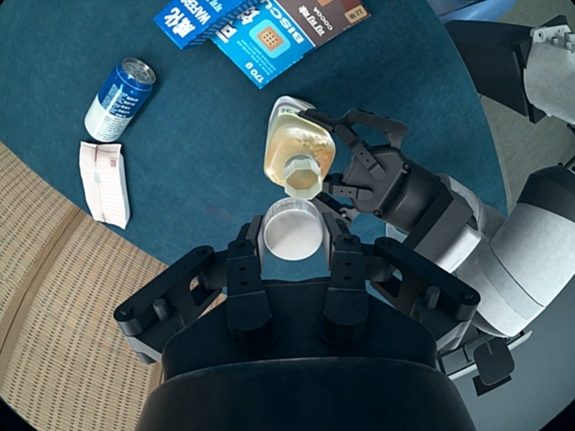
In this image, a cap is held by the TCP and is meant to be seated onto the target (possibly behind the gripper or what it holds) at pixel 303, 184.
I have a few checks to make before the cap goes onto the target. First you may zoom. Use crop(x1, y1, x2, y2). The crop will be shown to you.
crop(220, 150, 350, 280)
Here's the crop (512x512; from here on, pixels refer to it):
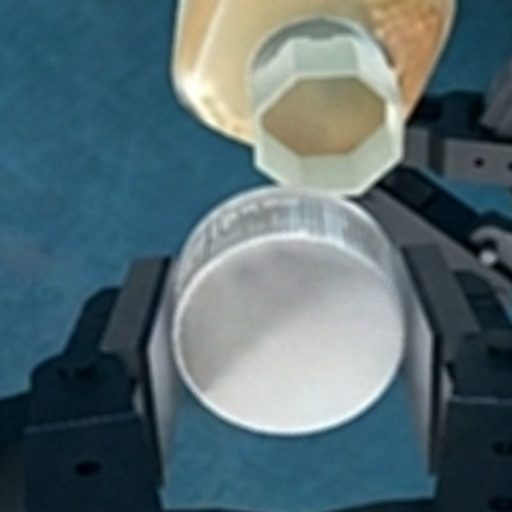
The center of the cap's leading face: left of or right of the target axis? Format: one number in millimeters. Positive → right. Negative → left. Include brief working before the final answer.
Leading end at (287,287), target at (327,136)
Gap along the axis ≈ 38.0 mm
Pushed straight on, it lands at (279,160)
Its miss has a component of 51.0 px left
Scale that way ≈ 5.13 px/mm
Offset = 51.0 / 5.13 = 9.9 mm
So: -9.9
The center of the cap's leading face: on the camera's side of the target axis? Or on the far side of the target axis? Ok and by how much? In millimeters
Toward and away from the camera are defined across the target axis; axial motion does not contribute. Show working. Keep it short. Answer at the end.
Leading end at (287,287), target at (327,136)
Gap along the axis ≈ 38.0 mm
Pushed straight on, it lands at (279,160)
Its miss has a component of 18.6 px away from the camera
Scale that way ≈ 4.28 px/mm
Offset = 18.6 / 4.28 = 4.3 mm
So: far side, 4.3 mm
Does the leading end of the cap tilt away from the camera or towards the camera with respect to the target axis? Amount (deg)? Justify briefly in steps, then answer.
Leading end at (287,287)
10 mm back along its center line: (288,317)
If it were straight, that would be at (290,329)
The difference has a component of 11.1 px towards the camera
At about 4.61 px/mm, that's 11.1 / 4.61 = 2.4 mm
Its back end leans asin(2.4 / 10) = 14° that way, so its leading end points away from the camera
So: away, 14 degrees
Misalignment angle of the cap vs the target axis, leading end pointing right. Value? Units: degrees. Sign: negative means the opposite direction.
0
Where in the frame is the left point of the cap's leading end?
(177,298)
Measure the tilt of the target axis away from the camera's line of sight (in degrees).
33 degrees
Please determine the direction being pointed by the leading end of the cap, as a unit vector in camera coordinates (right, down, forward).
[0.00, -0.43, 0.90]
